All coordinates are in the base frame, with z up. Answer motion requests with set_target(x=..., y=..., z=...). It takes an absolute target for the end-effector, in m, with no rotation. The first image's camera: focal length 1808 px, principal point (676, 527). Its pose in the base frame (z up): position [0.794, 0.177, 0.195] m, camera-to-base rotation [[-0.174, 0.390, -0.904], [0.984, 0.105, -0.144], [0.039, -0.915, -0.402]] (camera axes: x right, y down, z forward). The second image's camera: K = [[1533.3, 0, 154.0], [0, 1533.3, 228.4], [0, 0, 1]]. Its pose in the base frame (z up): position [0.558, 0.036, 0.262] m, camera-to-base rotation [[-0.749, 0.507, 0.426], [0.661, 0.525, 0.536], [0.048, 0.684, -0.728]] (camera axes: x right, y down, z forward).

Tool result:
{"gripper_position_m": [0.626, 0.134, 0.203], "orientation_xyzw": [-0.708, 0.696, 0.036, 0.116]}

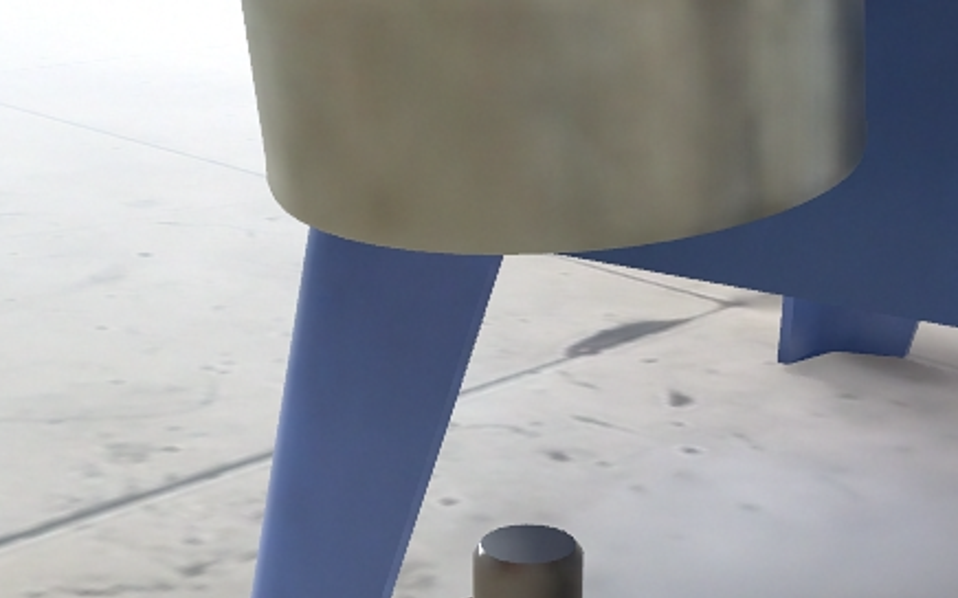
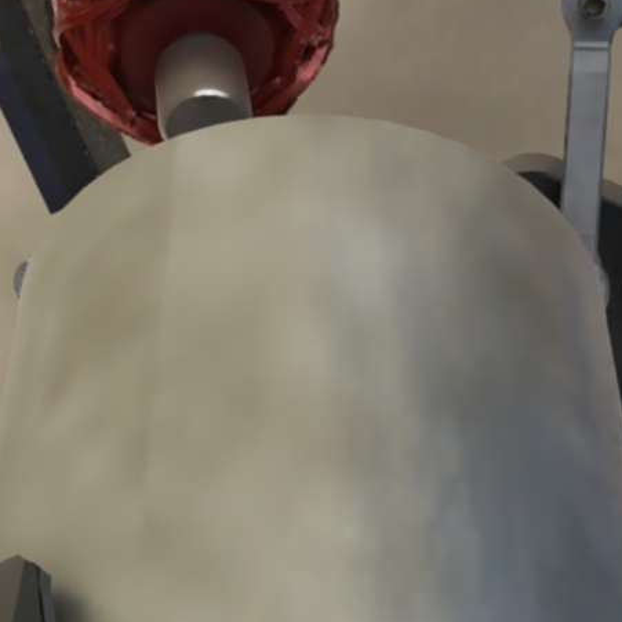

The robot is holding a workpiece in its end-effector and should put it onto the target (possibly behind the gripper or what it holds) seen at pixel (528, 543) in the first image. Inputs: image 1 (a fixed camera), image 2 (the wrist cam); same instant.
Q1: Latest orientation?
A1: [-0.708, 0.696, 0.036, 0.116]
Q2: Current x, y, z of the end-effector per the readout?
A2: [0.626, 0.134, 0.203]
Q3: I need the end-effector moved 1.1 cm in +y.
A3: set_target(x=0.626, y=0.145, z=0.203)
